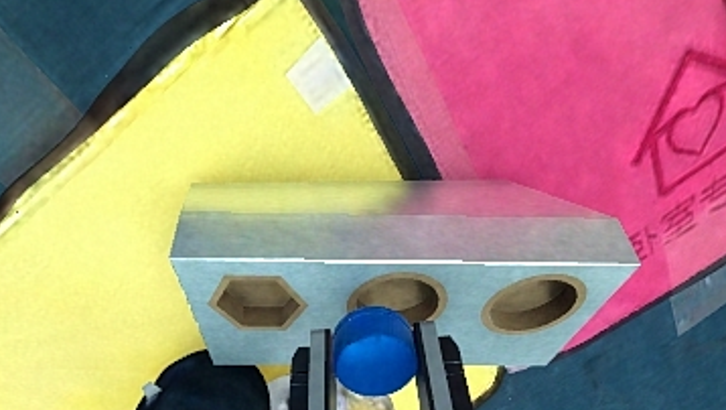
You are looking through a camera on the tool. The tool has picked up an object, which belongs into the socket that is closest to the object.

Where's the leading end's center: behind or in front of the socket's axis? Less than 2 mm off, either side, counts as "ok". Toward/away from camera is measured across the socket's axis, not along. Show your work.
Leading end at (372, 338), socket at (396, 306)
Gap along the axis ≈ 19.8 mm
Pushed straight in, it lands at (369, 297)
Its miss has a component of 12.1 px toward the viewer
Scale that way ≈ 1.53 px/mm
Offset = 12.1 / 1.53 = 7.9 mm
Answer: in front

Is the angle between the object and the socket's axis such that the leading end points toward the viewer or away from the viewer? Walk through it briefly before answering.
Leading end at (372, 338)
10 mm back along its center line: (373, 356)
If it were straight, that would be at (374, 361)
The difference has a component of 4.6 px toward the viewer
At about 1.41 px/mm, that's 4.6 / 1.41 = 3.3 mm
Its back end leans asin(3.3 / 10) = 19° that way, so its leading end points away from the viewer
Answer: away

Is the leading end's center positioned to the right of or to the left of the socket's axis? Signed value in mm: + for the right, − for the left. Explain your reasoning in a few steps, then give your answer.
Leading end at (372, 338), socket at (396, 306)
Gap along the axis ≈ 19.8 mm
Pushed straight in, it lands at (369, 297)
Its miss has a component of 26.6 px to the left
Scale that way ≈ 2.49 px/mm
Offset = 26.6 / 2.49 = 10.7 mm
Answer: -10.7
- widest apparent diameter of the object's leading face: 80 px
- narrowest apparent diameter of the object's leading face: 63 px
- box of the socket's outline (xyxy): [355, 278, 438, 329]
